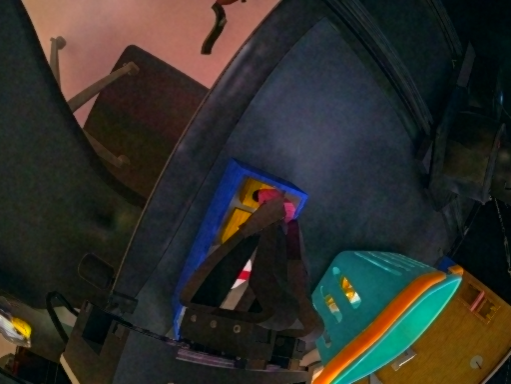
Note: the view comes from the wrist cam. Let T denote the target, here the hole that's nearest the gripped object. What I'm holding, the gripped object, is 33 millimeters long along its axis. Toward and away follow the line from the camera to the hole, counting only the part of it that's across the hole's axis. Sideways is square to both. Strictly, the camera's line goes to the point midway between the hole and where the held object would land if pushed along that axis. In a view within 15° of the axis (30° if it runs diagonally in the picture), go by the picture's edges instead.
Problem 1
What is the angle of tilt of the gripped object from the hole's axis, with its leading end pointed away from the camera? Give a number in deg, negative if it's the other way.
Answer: -5

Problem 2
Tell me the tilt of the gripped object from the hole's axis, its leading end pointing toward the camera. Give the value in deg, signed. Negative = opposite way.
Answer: 5

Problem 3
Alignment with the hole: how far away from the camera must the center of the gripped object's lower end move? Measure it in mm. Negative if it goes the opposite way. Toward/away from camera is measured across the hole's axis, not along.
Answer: 5.2

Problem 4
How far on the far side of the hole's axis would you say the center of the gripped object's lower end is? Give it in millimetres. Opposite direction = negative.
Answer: -5.2
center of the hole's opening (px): (259, 196)
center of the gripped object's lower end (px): (262, 193)
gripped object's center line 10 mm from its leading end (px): (268, 198)
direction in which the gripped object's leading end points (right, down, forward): [-0.40, -0.41, 0.82]
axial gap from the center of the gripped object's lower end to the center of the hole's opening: 8.7 mm
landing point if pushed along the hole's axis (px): (258, 189)
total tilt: 5 degrees
